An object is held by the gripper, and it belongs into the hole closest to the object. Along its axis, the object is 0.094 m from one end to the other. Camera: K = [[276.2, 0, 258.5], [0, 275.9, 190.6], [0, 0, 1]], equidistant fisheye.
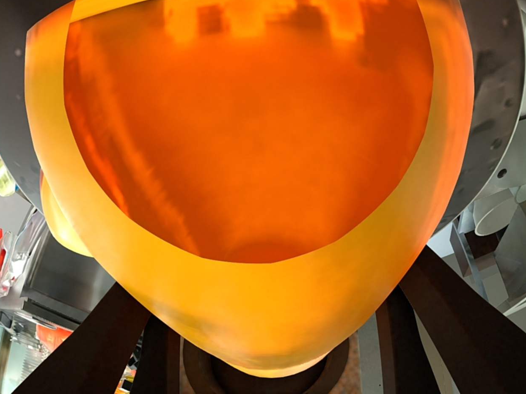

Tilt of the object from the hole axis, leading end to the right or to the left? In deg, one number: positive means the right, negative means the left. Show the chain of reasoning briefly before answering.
Leading end at [278, 319]
50 mm back along its center line: [269, 226]
If it were straight, that would be at [263, 256]
The difference has a component of 6.1 px to the right
At about 5.19 px/mm, that's 6.1 / 5.19 = 1.2 mm
Its rear end leans asin(1.2 / 50) = 1° that way, so its leading end points to the left
Answer: -1
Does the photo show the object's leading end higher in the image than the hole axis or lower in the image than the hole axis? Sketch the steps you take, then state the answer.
Leading end at [278, 319], hole at [264, 348]
Gap along the axis ≈ 8.6 mm
Pushed straight in, it lands at [279, 324]
Its miss has a component of 23.1 px toward the top of the picture
Scale that way ≈ 2.55 px/mm
Offset = 23.1 / 2.55 = 9.1 mm
Answer: Higher
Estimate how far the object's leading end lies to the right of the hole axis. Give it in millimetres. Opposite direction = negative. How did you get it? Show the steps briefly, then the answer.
Leading end at [278, 319], hole at [264, 348]
Gap along the axis ≈ 8.6 mm
Pushed straight in, it lands at [279, 324]
Its miss has a component of 16.1 px to the right
Scale that way ≈ 2.71 px/mm
Offset = 16.1 / 2.71 = 5.9 mm
Answer: 5.9
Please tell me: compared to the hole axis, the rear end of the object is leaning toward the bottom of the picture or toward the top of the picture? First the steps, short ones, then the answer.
Leading end at [278, 319]
50 mm back along its center line: [269, 226]
If it were straight, that would be at [263, 256]
The difference has a component of 30.5 px toward the top of the picture
At about 4.48 px/mm, that's 30.5 / 4.48 = 6.8 mm
Its rear end leans asin(6.8 / 50) = 8° that way, so its leading end points toward the bottom of the picture
Answer: Up
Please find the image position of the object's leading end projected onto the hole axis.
[261, 345]
